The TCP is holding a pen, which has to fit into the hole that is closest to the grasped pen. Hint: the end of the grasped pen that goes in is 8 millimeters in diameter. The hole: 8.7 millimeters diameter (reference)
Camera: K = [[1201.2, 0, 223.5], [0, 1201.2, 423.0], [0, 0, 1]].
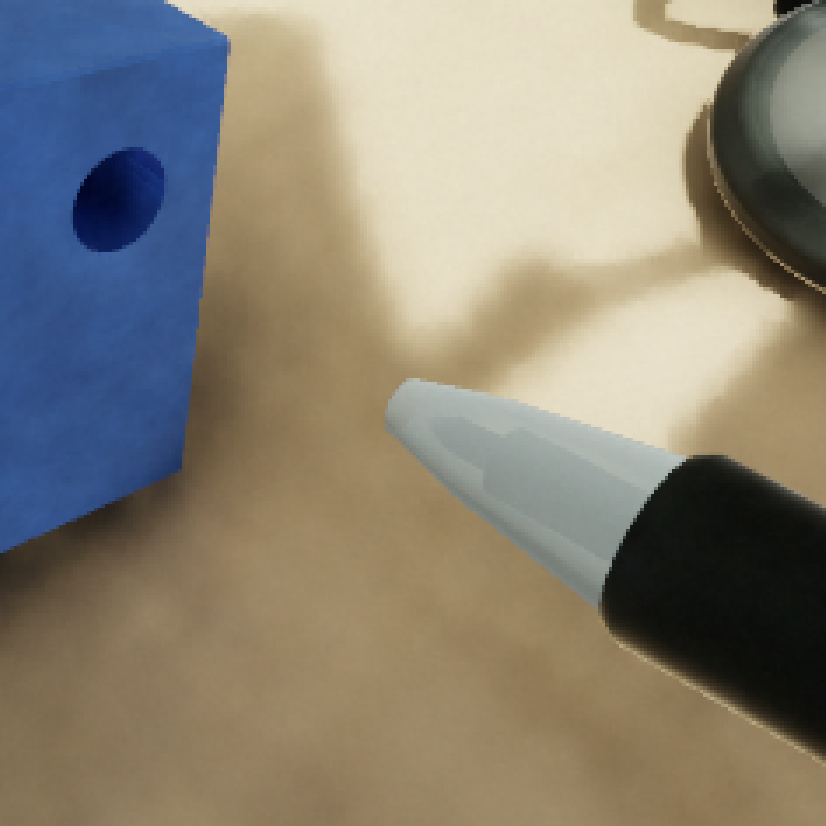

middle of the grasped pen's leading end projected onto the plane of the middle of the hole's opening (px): [112, 187]
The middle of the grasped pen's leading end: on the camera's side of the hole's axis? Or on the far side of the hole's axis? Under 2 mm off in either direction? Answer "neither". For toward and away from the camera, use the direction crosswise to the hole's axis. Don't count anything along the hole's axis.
neither
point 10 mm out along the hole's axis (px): [201, 263]
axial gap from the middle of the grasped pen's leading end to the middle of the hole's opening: 3.06 cm
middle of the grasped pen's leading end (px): [403, 405]
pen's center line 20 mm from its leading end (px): [707, 569]
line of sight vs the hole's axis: 46°
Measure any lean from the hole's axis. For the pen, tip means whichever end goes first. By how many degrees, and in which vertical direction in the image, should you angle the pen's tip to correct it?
7° up
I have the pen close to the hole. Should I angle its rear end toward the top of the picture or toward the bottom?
Bottom
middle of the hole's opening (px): [120, 201]
